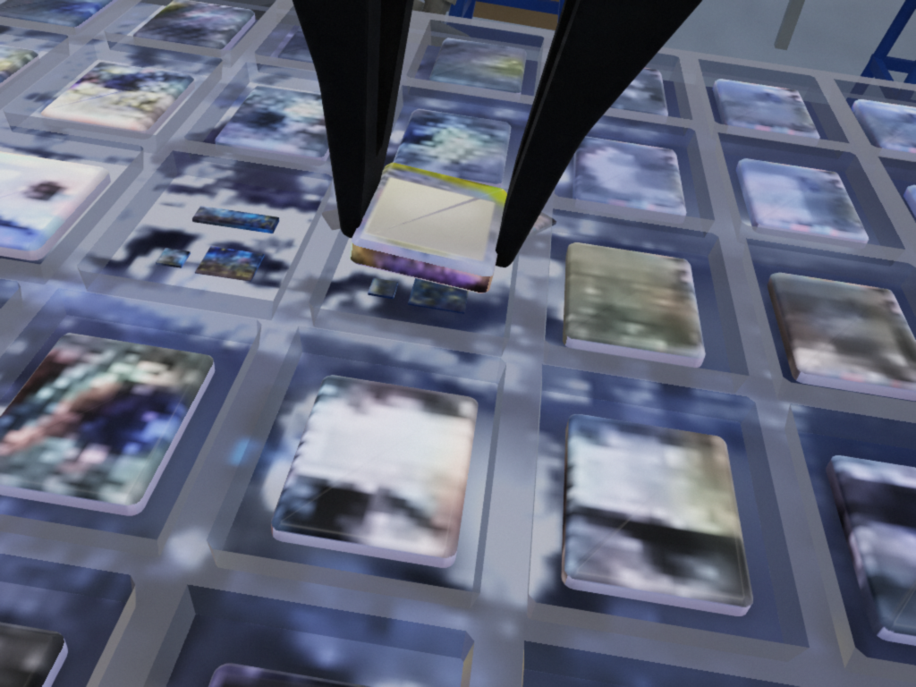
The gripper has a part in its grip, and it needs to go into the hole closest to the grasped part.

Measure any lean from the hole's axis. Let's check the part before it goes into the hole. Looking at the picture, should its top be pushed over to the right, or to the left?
Left
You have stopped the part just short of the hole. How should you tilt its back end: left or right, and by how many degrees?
Left, 5°
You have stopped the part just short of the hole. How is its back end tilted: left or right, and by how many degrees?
Right, 5°
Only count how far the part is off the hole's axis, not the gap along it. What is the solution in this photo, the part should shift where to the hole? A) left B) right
A
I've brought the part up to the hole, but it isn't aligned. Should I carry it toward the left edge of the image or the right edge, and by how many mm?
The left edge, 1 mm
